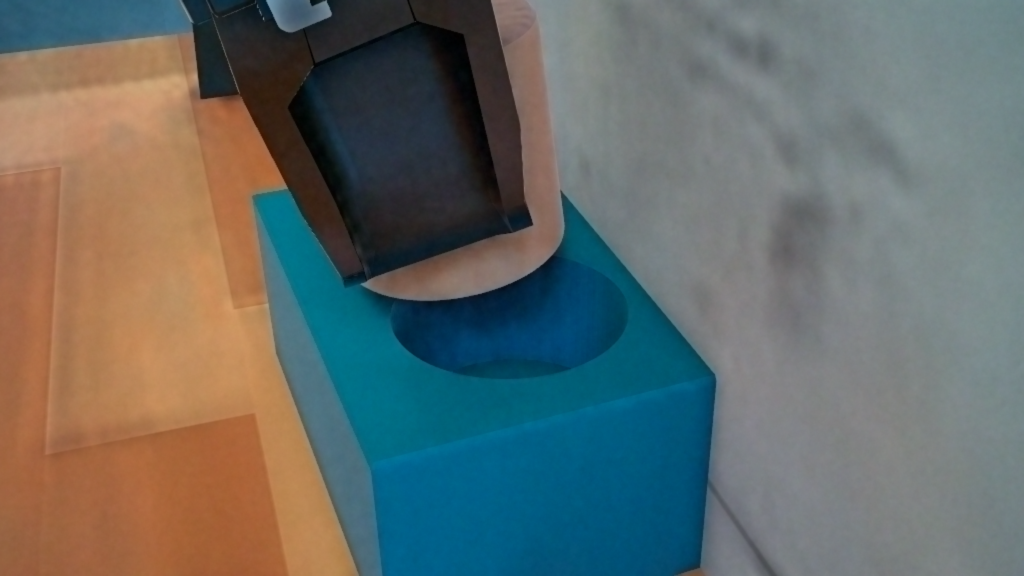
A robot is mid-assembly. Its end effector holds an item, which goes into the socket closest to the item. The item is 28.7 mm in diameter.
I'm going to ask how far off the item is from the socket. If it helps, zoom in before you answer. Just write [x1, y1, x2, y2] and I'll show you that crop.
[260, 46, 790, 576]
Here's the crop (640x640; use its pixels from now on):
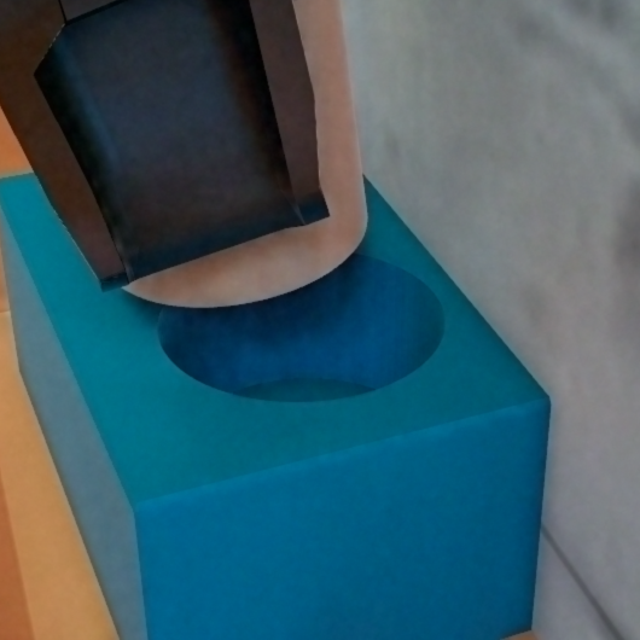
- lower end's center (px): [235, 237]
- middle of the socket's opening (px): [301, 318]
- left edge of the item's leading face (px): [103, 255]
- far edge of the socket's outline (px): [295, 249]
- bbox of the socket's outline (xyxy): [157, 249, 445, 401]
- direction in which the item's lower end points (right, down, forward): [0.13, 0.84, 0.52]
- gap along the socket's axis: 4.6 mm
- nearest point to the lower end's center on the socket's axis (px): [300, 280]
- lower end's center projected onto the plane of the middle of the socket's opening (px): [237, 273]
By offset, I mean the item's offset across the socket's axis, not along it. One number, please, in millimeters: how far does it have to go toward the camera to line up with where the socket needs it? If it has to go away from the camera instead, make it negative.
+9.7 mm
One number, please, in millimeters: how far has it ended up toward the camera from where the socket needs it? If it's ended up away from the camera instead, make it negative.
-9.7 mm
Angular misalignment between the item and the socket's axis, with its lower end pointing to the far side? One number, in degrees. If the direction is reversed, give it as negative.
1
